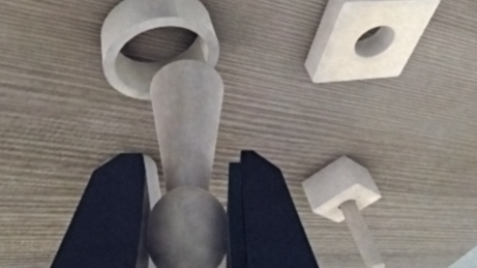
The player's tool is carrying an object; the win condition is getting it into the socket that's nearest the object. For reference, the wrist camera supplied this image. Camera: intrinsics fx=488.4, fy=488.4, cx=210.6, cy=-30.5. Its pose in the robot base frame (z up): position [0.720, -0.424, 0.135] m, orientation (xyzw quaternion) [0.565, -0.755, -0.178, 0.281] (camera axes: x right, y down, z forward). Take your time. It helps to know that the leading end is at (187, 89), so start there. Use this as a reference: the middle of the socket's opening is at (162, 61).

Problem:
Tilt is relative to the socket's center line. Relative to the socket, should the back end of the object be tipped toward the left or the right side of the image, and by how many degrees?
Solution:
Toward the right side, 8.7 degrees

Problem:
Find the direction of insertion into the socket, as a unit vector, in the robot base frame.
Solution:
[0.00, 0.00, -1.00]

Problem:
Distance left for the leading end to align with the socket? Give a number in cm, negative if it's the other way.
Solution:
0.60

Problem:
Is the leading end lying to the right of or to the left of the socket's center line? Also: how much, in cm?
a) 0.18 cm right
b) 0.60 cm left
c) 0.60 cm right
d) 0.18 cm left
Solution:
c

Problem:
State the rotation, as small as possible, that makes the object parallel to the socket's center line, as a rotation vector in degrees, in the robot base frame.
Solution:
[7, -14, 0]

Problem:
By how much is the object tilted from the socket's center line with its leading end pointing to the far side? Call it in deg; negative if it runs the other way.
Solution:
12.8

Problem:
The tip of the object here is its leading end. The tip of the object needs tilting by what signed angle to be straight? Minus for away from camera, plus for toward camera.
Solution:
+12.8°

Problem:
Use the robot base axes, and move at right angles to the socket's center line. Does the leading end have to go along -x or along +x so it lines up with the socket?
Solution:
+x
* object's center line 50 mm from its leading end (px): (187, 224)
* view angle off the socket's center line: 47.5°
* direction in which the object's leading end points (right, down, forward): [-0.05, -0.43, 0.90]
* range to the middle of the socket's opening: 17.5 cm
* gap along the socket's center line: 1.38 cm
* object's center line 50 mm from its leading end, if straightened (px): (223, 243)
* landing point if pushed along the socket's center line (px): (179, 58)
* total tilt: 15.4°
